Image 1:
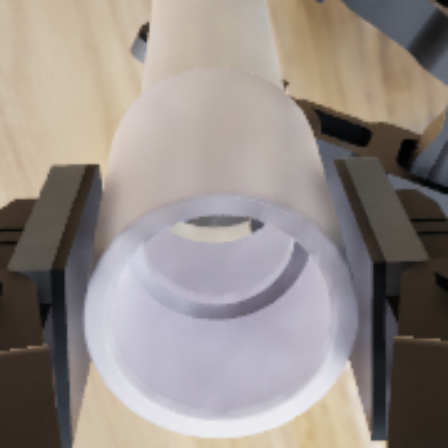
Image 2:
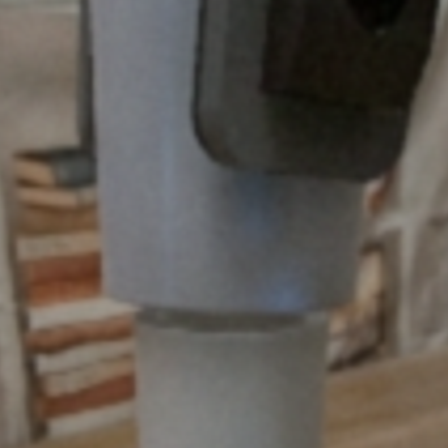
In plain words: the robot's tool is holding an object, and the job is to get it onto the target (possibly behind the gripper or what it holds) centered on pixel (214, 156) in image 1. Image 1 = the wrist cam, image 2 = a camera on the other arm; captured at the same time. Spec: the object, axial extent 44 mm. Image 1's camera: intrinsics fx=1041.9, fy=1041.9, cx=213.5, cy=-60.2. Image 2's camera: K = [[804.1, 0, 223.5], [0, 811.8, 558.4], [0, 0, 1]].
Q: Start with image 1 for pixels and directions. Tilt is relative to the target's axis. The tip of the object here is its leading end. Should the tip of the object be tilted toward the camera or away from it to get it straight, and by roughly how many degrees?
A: Toward the camera, 2°
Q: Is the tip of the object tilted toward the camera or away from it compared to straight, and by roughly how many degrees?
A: Away from the camera, 2°
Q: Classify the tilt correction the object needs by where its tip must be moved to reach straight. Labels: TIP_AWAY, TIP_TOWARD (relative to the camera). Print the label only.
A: TIP_TOWARD
